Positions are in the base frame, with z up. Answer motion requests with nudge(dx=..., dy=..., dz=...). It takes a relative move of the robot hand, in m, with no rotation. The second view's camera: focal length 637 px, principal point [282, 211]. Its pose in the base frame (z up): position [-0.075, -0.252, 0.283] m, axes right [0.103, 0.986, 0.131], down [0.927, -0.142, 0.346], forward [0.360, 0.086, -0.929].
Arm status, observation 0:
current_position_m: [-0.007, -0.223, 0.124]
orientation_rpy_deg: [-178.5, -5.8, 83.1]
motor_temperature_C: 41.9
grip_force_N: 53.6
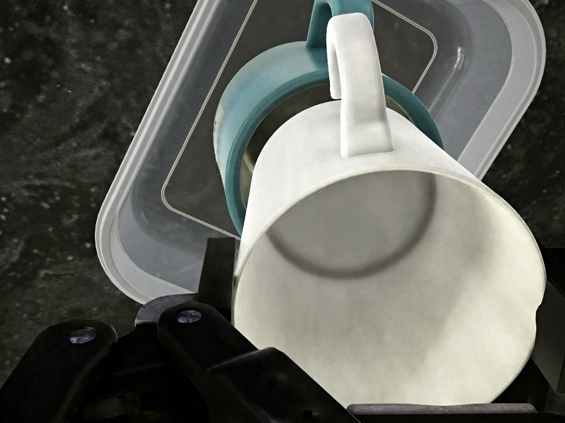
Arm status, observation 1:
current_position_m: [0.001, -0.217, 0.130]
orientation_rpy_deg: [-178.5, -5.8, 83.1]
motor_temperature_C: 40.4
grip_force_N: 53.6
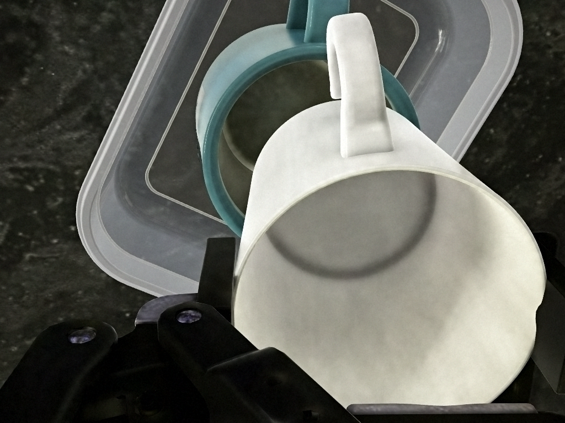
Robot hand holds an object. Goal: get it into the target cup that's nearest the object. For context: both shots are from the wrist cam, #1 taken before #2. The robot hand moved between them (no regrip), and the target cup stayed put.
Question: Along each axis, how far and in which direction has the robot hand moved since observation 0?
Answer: [0.008, 0.006, 0.006]
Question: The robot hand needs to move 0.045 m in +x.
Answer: nudge(dx=0.045, dy=0.000, dz=0.000)
